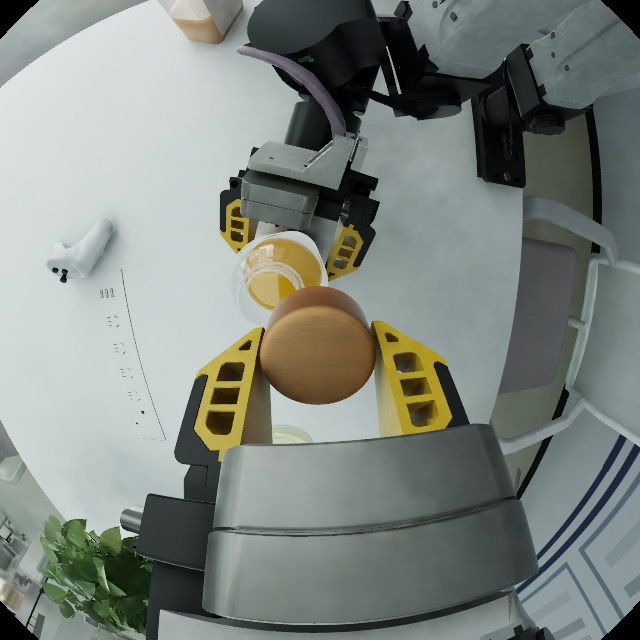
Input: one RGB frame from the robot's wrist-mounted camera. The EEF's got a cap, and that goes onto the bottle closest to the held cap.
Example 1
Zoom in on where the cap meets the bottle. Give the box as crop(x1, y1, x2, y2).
crop(170, 170, 450, 450)
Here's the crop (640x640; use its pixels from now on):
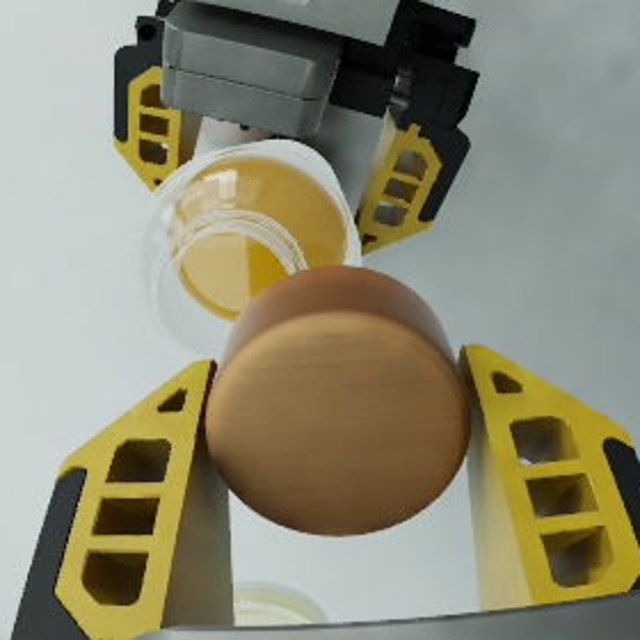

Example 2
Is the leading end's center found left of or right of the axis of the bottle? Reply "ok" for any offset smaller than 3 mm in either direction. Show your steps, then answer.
Leading end at [336, 371], bottle at [225, 300]
Gap along the axis ≈ 8.8 mm
Pushed straight on, it lands at [335, 358]
Its miss has a component of 118.2 px right
Scale that way ≈ 4.46 px/mm
Offset = 118.2 / 4.46 = 26.5 mm
Answer: right

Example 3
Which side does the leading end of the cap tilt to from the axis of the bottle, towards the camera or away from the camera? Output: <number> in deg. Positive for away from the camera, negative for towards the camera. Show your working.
If it were straight, the cap would be seen about 21° from end-on
It's seen about 28° from end-on
Its back end leans 28 - 21 = 7° away from the camera, so its leading end points towards the camera
Answer: -7

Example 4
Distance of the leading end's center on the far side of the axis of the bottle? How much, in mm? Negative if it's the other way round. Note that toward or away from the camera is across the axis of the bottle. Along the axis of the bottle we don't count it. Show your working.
Leading end at [336, 371], bottle at [225, 300]
Gap along the axis ≈ 8.8 mm
Pushed straight on, it lands at [335, 358]
Its miss has a component of 38.8 px away from the camera
Scale that way ≈ 4.26 px/mm
Offset = 38.8 / 4.26 = 9.1 mm
Answer: 9.1

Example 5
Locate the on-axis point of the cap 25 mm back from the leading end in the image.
[339, 436]

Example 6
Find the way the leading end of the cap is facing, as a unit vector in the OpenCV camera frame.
[-0.02, -0.44, 0.90]
